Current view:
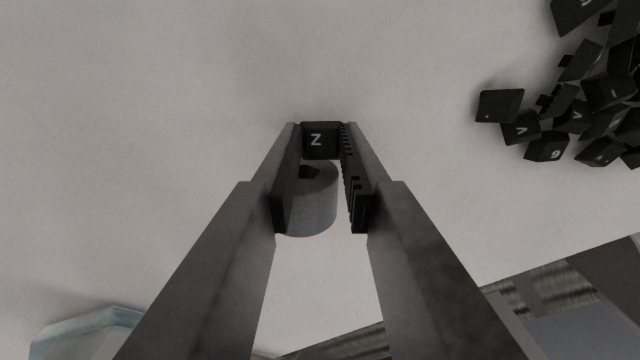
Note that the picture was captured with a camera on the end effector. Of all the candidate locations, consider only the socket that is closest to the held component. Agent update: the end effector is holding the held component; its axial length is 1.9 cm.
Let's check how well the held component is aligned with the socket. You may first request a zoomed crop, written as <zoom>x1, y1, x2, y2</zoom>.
<zoom>250, 80, 390, 220</zoom>
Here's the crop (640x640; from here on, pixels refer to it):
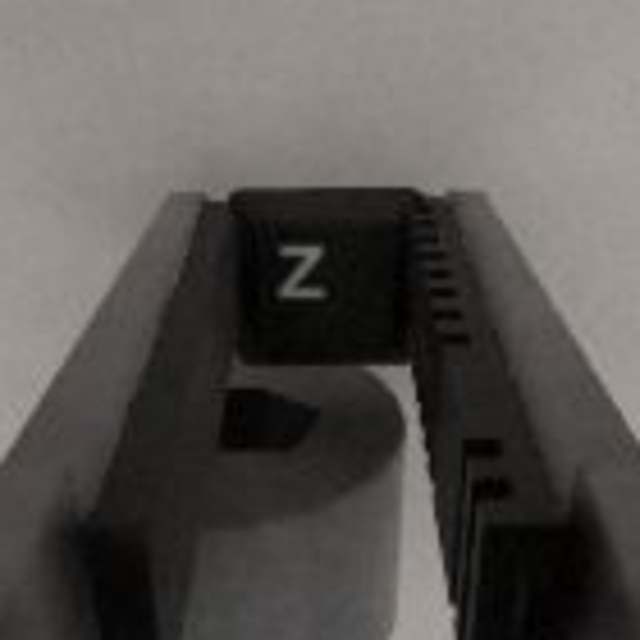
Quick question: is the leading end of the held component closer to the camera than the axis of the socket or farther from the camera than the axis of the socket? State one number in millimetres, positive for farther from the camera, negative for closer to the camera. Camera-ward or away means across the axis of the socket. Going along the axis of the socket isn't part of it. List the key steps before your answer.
Leading end at (327, 372), socket at (228, 417)
Gap along the axis ≈ 3.0 mm
Pushed straight in, it lands at (327, 397)
Its miss has a component of 17.2 px farther from the camera
Scale that way ≈ 4.92 px/mm
Offset = 17.2 / 4.92 = 3.5 mm
Final answer: 3.5
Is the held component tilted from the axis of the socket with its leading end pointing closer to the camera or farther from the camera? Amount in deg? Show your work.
Leading end at (327, 372)
10 mm back along its center line: (326, 279)
If it were straight, that would be at (326, 280)
The difference has a component of 0.1 px farther from the camera
At about 4.09 px/mm, that's 0.1 / 4.09 = 0.0 mm
Its tail end leans asin(0.0 / 10) = 0° that way
Final answer: 0°
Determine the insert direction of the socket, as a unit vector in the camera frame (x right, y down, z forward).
[0.01, 0.84, 0.54]
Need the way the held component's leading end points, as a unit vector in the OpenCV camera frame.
[0.01, 0.84, 0.54]
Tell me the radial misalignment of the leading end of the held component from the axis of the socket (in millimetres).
10.7 mm
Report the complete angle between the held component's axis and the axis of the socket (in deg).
0°
